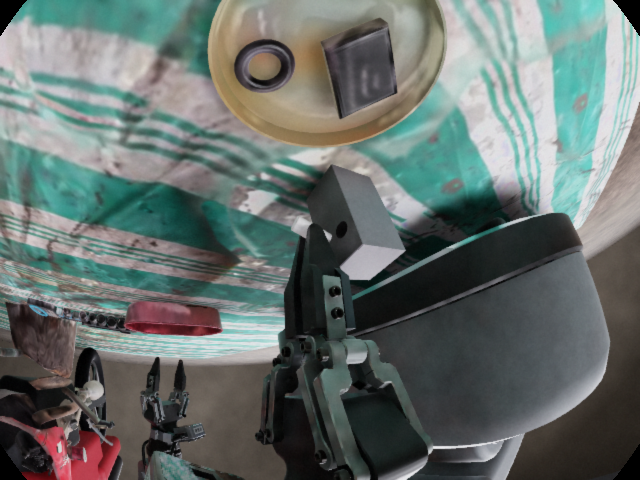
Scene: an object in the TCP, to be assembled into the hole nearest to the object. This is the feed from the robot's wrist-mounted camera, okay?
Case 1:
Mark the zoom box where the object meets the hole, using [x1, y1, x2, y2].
[270, 200, 370, 300]
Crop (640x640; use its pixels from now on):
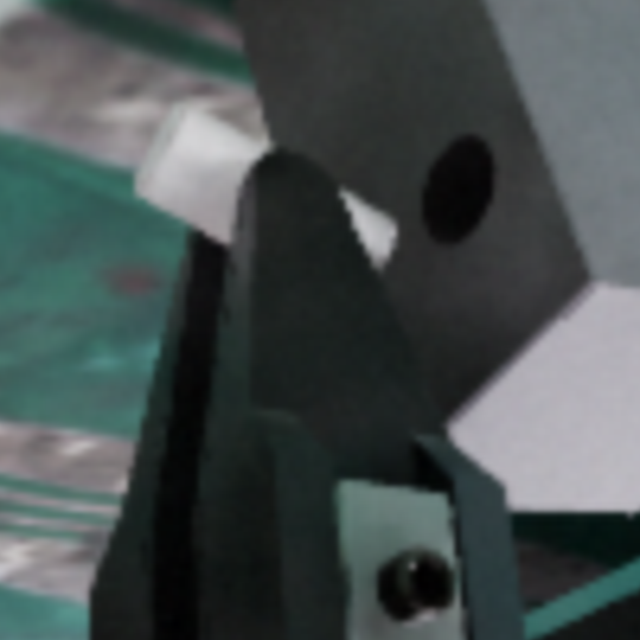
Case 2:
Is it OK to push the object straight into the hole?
Not yet. Swing the object's rear end 18° down in the image and 17° closer to the camera, pivoting on its leading end. Shift the object 8.1 mm up in the image and 2.6 mm farther from the camera. Then push it straight in.
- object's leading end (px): (369, 265)
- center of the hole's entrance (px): (457, 190)
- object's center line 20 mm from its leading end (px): (174, 163)
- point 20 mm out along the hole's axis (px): (277, 158)
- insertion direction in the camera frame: [0.84, 0.12, 0.53]
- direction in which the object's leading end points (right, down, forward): [0.86, 0.44, 0.25]
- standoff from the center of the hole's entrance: 10.3 mm
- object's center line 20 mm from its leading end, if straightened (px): (172, 237)
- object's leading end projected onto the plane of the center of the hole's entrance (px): (460, 277)
